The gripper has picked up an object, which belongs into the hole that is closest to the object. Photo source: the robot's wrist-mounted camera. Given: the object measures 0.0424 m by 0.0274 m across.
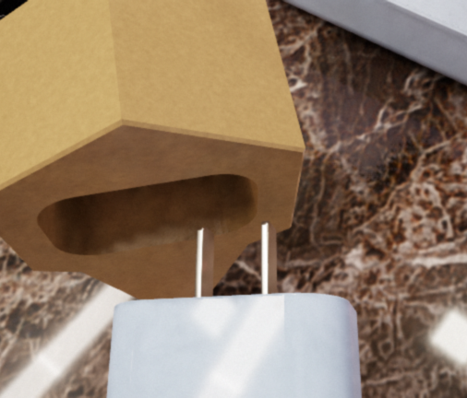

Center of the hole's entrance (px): [153, 218]
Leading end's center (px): [236, 227]
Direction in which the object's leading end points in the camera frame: [0.02, -0.94, 0.35]
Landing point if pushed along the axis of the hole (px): [230, 194]

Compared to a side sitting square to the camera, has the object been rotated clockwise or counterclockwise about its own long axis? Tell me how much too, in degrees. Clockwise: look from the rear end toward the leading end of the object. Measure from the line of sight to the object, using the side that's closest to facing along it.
Counterclockwise, 18 deg

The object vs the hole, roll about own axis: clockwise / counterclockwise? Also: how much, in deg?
Counterclockwise, 17 deg

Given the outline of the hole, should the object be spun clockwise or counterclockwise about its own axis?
Clockwise

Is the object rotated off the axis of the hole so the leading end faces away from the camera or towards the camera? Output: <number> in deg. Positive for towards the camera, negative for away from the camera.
+6

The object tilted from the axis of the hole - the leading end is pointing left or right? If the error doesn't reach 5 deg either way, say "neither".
Right

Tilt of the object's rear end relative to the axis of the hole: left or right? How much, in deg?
Left, 11 deg

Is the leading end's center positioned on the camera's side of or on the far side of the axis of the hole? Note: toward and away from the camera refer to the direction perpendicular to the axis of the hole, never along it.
Camera's side
